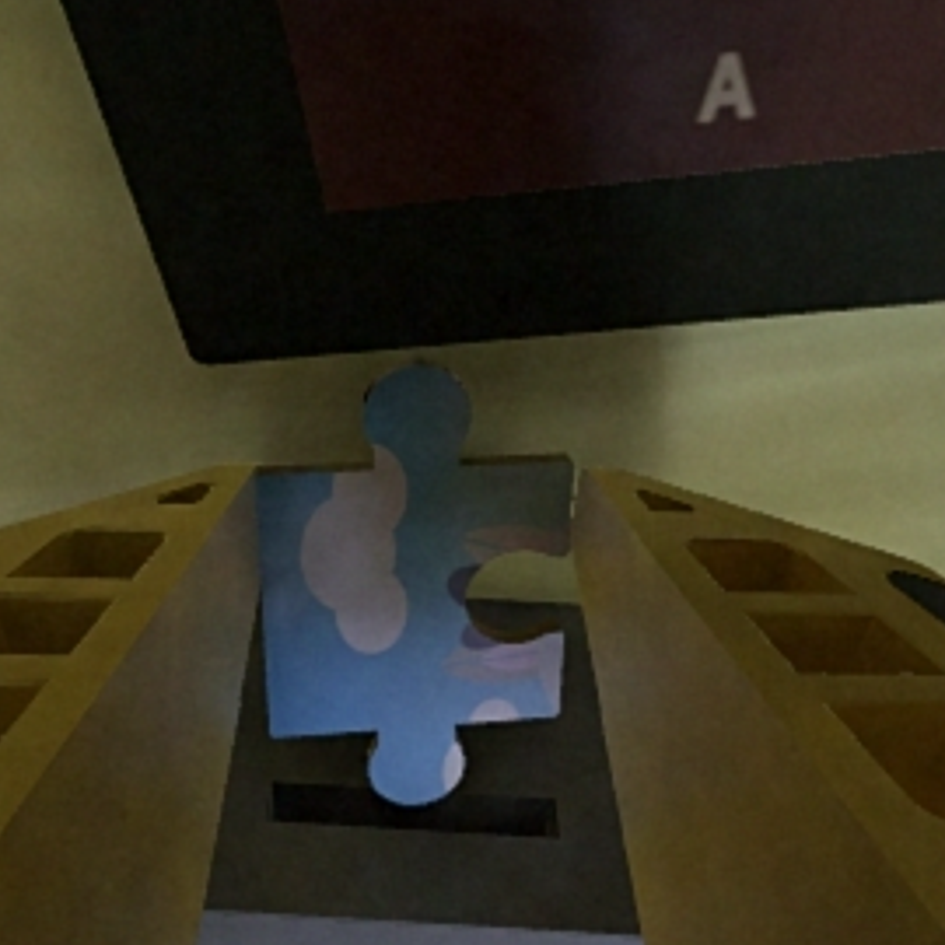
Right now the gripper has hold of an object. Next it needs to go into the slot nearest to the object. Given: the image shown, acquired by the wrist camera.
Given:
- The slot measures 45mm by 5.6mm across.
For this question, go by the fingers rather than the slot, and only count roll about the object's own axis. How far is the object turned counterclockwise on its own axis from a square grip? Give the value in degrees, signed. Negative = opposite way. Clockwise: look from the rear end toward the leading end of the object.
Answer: 5.4
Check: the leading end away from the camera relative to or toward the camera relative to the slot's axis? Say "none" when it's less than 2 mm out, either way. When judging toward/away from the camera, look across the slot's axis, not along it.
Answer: none
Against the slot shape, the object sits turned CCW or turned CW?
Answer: CCW
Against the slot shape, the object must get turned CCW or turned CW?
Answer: CW
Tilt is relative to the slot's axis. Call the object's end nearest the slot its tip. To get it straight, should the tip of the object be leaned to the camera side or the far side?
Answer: Lean it 13.5° to the far side.
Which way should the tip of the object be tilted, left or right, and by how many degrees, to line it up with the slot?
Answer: Left, 4.5 degrees
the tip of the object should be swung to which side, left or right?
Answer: left
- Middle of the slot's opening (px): (412, 809)
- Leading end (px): (415, 796)
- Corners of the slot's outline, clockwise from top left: (271, 781), (554, 798), (560, 839), (264, 821)
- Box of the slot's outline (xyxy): [264, 781, 560, 839]
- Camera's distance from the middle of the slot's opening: 13.7 cm
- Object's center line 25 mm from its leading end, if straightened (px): (426, 697)
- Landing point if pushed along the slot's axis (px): (414, 812)
